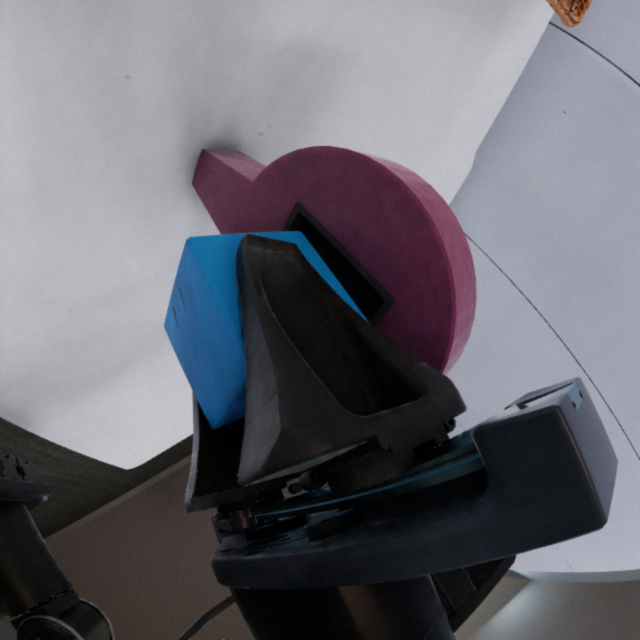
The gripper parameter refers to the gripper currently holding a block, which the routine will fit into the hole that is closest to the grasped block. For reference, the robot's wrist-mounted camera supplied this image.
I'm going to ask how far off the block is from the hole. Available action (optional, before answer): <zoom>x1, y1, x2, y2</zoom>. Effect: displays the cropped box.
<zoom>110, 120, 480, 490</zoom>
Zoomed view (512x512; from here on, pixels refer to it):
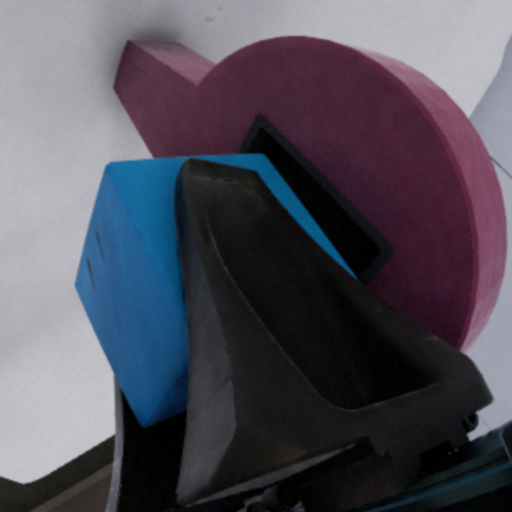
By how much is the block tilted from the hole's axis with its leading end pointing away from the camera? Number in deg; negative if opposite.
-1
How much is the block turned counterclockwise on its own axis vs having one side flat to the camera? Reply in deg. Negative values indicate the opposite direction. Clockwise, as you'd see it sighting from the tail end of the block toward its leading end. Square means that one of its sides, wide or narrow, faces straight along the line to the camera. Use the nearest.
27
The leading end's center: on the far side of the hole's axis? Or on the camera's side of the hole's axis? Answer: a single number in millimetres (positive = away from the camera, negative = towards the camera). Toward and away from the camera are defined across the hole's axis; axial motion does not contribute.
2.3
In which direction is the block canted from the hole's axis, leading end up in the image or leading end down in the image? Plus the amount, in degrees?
down, 4 deg
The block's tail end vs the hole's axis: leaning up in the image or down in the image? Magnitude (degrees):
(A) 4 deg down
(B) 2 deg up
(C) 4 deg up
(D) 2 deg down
C
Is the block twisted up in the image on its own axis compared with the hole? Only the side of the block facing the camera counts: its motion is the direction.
no
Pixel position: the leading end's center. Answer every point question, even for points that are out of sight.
[269, 267]
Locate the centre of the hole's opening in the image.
[275, 246]
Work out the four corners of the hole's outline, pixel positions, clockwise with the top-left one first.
[260, 125], [382, 250], [290, 357], [202, 245]
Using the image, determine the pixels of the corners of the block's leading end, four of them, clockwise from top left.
[264, 151], [364, 285], [273, 370], [202, 255]
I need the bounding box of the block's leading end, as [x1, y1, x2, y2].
[202, 151, 364, 370]
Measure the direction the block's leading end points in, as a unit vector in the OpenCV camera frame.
[0.69, -0.21, 0.69]
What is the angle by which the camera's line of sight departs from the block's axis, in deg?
48 deg
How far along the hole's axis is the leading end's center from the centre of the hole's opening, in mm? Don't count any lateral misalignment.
3.3 mm
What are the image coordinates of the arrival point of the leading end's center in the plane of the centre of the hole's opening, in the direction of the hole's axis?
[276, 264]
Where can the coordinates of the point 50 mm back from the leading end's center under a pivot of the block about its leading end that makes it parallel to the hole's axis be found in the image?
[126, 320]
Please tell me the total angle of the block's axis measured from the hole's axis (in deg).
4 deg
